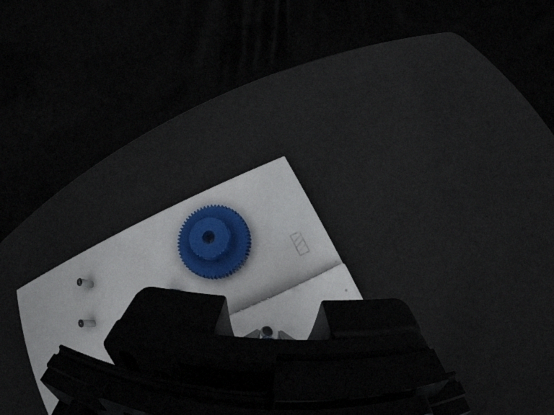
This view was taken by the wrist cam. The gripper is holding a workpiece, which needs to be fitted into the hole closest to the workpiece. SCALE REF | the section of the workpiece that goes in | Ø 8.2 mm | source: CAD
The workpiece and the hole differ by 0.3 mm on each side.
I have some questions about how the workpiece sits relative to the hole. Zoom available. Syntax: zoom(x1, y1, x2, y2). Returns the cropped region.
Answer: zoom(220, 280, 320, 380)
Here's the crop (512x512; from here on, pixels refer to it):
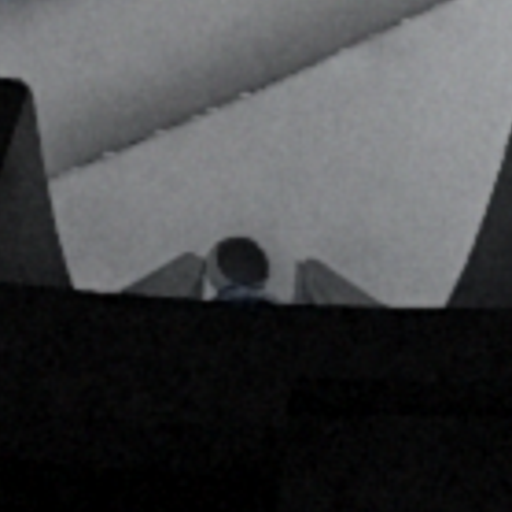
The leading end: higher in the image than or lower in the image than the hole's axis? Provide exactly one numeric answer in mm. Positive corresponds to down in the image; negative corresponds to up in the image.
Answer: 4.9
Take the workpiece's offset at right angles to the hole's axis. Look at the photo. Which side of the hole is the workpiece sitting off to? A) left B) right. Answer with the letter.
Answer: B
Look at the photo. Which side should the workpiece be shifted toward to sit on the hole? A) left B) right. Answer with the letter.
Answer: A
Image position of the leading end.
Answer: [240, 310]
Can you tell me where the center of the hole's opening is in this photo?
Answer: [236, 267]
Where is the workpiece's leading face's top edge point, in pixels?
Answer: [240, 281]
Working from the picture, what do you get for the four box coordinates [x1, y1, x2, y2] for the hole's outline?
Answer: [205, 237, 268, 297]
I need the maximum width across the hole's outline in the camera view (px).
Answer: 63 px
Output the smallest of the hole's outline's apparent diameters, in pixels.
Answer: 60 px
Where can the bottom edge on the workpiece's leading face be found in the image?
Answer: [240, 339]
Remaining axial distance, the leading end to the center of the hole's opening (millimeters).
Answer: Can't tell exactly from nearly end-on: probably 0 to 21 mm. A side view would help.
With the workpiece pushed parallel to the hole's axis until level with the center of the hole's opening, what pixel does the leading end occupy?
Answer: [246, 300]
